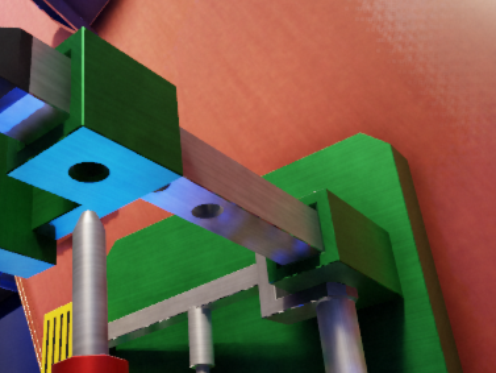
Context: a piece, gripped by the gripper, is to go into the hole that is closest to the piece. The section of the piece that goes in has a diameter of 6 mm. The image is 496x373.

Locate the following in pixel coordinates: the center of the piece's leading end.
(89, 213)

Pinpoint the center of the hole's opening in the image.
(88, 171)

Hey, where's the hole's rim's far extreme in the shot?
(89, 180)

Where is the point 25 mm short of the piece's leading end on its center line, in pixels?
(90, 342)

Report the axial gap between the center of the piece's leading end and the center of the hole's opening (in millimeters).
13.3 mm

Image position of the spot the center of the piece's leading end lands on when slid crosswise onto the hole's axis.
(89, 230)

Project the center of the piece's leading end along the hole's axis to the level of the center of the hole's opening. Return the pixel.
(88, 152)

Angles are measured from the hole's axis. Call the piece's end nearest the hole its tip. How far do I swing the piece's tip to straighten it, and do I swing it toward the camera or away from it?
4.6°, toward the camera

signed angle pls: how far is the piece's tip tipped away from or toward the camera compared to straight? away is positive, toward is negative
+4.6°

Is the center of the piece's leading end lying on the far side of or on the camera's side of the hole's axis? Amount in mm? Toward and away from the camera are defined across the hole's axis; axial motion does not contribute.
camera's side, 7.5 mm

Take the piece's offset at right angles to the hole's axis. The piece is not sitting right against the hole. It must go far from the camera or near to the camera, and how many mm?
Far from the camera, by 7.5 mm.
